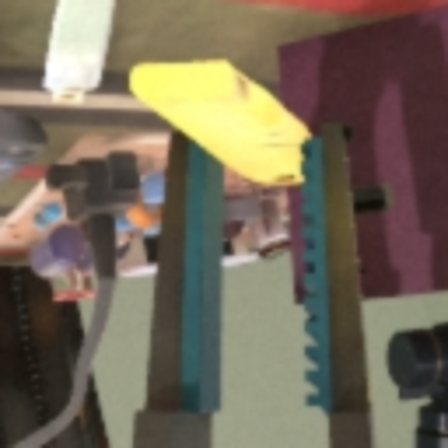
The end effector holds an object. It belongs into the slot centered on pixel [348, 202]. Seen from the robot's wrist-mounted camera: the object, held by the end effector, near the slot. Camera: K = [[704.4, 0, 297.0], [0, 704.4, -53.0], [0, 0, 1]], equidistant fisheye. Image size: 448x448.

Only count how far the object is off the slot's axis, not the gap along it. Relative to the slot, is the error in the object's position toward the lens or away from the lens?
Away from the lens
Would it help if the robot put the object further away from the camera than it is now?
No
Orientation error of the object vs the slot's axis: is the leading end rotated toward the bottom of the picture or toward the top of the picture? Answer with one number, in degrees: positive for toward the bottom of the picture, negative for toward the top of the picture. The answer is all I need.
5.2
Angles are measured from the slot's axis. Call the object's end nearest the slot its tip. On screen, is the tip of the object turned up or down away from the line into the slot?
down
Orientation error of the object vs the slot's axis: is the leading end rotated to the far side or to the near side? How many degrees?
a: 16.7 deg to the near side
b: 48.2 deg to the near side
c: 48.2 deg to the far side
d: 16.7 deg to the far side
d
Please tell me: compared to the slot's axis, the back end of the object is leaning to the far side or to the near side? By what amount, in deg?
16.7 deg to the near side
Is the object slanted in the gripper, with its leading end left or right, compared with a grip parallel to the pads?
Right
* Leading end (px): (294, 175)
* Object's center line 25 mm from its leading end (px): (275, 159)
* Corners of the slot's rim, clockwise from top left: (311, 196), (384, 185), (386, 208), (313, 217)
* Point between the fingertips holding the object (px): (262, 149)
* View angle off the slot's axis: 22.5 deg
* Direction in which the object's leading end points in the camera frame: [0.15, 0.44, 0.88]
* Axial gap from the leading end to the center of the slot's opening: 19.9 mm
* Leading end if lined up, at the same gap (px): (316, 196)
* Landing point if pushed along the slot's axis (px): (327, 183)
